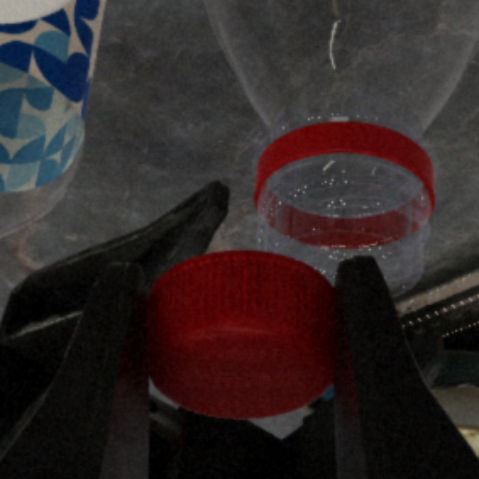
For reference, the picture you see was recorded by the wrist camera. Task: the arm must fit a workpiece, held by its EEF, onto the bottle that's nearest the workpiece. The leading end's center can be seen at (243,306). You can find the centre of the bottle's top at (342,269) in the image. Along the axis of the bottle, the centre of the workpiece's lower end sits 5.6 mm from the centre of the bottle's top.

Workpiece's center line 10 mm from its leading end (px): (242,363)
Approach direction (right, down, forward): [0.05, -0.87, 0.49]
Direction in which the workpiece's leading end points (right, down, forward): [-0.01, -0.81, 0.58]
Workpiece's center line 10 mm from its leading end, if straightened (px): (238,366)
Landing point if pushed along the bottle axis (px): (245,273)
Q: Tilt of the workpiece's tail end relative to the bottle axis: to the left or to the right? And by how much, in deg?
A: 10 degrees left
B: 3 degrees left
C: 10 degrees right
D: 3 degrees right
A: D
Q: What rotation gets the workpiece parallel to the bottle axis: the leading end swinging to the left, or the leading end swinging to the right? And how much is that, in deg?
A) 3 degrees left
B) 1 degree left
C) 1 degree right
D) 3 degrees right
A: D
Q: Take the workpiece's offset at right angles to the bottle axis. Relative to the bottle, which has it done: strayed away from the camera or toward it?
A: away
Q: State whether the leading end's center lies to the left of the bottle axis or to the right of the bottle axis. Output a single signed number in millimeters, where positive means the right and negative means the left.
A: -14.6
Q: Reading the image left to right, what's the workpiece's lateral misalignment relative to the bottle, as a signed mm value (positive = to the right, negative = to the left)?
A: -14.6 mm
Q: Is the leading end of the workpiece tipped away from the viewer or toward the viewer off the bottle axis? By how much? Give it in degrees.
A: Away, 6 degrees
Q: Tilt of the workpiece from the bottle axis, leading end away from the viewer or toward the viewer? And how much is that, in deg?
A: Away, 6 degrees
